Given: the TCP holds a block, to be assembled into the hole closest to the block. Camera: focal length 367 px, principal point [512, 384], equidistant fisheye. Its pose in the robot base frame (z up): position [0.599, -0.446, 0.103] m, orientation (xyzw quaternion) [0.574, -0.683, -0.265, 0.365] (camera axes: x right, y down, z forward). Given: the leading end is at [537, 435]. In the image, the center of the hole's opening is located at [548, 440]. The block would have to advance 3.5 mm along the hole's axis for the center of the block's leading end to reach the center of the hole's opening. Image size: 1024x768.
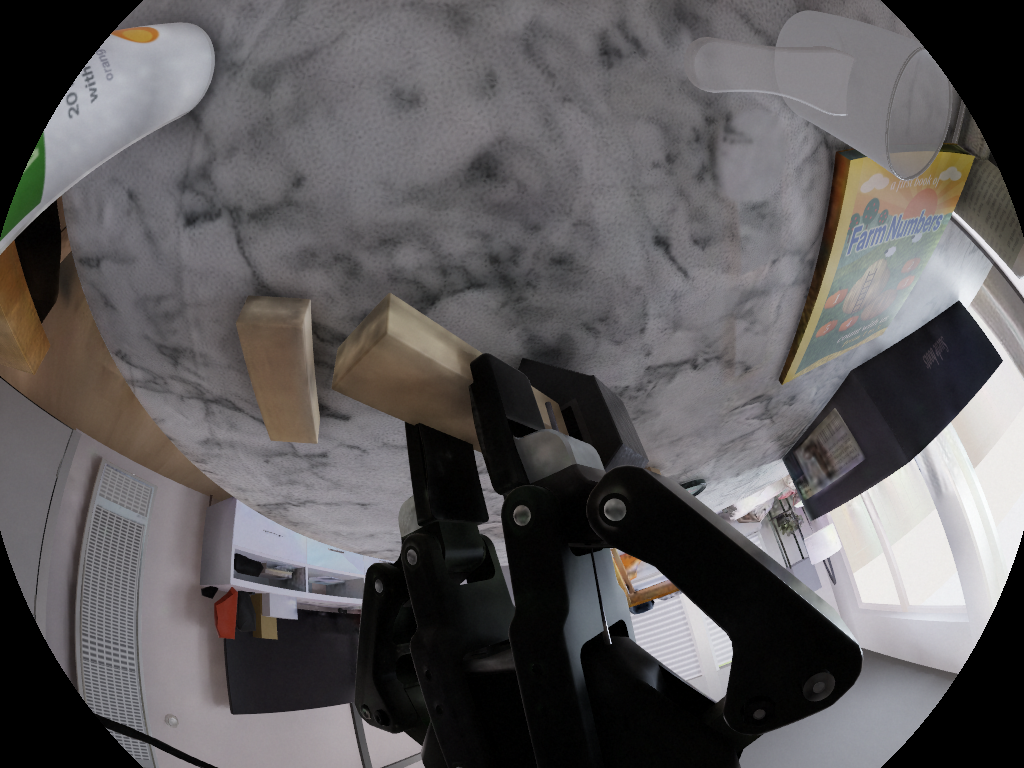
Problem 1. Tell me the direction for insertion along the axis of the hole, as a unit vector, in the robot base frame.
[-0.83, -0.56, 0.00]

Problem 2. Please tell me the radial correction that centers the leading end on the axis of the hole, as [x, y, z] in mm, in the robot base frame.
[1.1, -1.6, 2.3]

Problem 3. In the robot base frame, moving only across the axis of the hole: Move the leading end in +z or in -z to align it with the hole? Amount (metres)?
+z, 0.0023 m

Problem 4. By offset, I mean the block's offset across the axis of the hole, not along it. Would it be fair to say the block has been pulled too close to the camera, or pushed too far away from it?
pushed

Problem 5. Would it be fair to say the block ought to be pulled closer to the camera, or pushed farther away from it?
pulled

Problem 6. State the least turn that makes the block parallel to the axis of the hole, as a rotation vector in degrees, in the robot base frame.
[1, -1, 0]

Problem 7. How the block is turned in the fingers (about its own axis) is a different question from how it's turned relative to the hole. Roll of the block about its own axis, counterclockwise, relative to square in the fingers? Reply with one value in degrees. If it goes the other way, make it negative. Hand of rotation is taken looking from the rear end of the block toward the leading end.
1
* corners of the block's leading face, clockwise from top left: [508, 433], [558, 403], [569, 436], [516, 466]
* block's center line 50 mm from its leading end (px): [434, 381]
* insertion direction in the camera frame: [0.61, 0.38, 0.70]
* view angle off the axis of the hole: 37 deg
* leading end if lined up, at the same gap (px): [543, 438]
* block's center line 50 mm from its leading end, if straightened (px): [434, 384]
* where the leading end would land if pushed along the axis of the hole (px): [542, 437]
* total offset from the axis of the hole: 0.0030 m
